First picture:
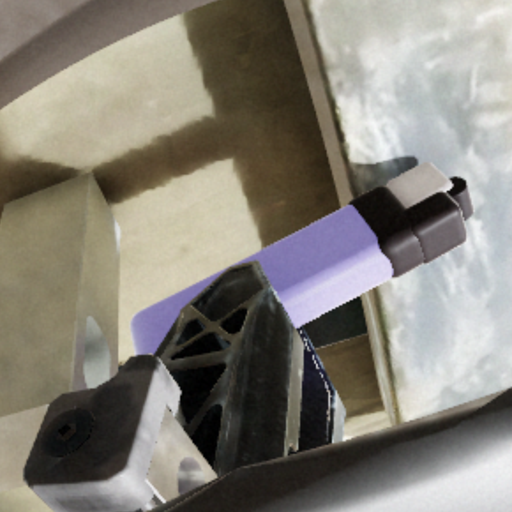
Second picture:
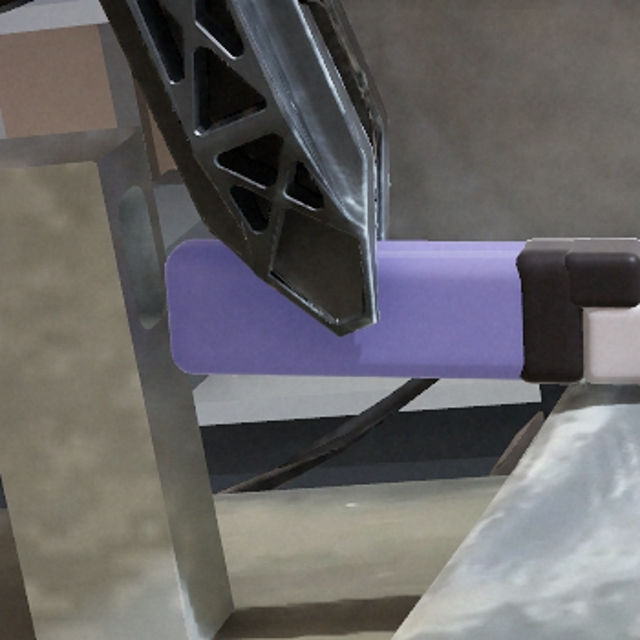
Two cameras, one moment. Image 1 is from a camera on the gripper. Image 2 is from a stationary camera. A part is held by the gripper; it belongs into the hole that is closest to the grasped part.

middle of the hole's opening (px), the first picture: (97, 362)
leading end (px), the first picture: (138, 356)
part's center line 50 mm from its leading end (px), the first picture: (336, 257)
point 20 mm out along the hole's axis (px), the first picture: (183, 335)
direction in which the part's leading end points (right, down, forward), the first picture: [-0.89, 0.46, 0.07]
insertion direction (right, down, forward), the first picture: [-0.93, 0.34, 0.13]
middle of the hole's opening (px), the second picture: (142, 257)
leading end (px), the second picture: (171, 306)
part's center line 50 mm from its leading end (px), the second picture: (471, 310)
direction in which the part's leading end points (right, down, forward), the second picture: [-0.98, -0.01, 0.17]
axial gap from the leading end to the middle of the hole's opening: 7 mm
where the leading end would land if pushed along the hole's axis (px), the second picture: (134, 309)
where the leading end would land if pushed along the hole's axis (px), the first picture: (112, 364)
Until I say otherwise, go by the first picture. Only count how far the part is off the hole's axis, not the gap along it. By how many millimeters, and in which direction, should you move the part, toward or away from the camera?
10 mm toward the camera
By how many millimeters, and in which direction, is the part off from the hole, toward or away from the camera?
10 mm away from the camera
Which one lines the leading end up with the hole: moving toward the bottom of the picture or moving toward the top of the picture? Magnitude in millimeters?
up, 1 mm
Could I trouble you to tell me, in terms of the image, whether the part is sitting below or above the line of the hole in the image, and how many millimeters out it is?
Below, 1 mm
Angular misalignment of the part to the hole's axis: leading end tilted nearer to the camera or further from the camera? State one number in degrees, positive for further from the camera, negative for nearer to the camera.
-2
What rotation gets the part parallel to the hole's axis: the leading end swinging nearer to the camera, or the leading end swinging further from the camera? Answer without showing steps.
further
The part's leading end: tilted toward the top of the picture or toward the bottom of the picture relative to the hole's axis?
down
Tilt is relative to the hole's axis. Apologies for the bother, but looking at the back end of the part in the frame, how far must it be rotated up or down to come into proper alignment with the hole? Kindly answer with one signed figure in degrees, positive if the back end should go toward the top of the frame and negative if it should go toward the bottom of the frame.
-8°
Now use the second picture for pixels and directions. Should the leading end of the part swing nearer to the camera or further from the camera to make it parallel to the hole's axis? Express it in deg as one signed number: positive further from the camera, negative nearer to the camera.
7
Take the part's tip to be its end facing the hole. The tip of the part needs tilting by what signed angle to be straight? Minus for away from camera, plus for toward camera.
-7°
